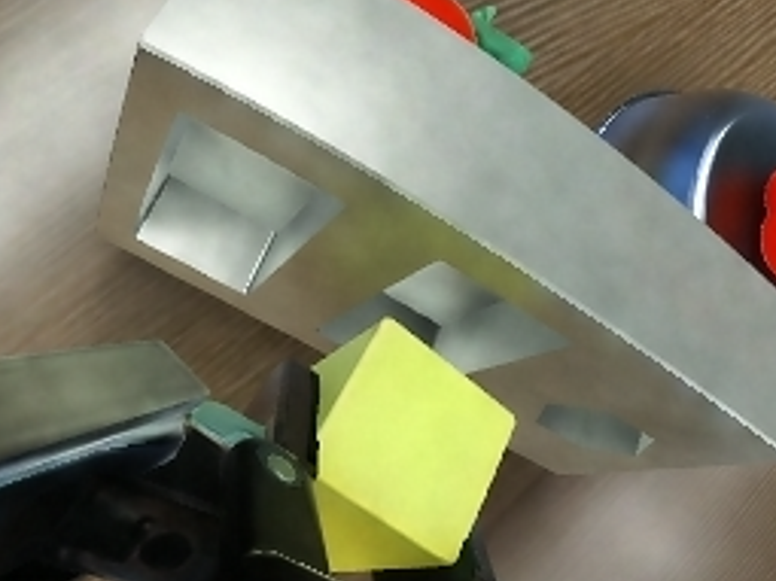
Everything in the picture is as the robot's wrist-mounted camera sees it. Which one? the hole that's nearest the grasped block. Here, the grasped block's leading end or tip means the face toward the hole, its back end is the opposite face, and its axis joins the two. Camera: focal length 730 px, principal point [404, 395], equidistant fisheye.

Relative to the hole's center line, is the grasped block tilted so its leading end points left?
No
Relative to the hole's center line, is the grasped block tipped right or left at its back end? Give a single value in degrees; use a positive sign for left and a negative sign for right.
6.0
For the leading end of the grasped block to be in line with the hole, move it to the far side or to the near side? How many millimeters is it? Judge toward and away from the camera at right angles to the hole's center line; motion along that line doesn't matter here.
Far side, 0.9 mm
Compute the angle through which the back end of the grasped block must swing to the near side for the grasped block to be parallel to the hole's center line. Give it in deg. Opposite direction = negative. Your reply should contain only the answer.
-11.3
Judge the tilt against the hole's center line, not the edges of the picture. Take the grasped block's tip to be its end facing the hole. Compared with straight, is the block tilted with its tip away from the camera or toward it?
It's tilted with its tip away from the camera.
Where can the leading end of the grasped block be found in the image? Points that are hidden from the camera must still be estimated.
[371, 406]
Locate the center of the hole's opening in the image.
[427, 336]
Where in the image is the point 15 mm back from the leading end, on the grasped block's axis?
[338, 469]
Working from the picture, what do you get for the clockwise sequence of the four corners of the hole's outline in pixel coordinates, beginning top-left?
[313, 330], [439, 259], [575, 344], [419, 386]
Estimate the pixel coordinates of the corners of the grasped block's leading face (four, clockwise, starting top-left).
[259, 398], [388, 312], [520, 417], [360, 469]
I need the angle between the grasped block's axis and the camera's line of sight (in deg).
63.9°
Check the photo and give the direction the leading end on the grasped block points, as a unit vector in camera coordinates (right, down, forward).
[0.40, -0.79, 0.47]
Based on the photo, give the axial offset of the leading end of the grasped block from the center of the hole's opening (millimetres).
18.7 mm
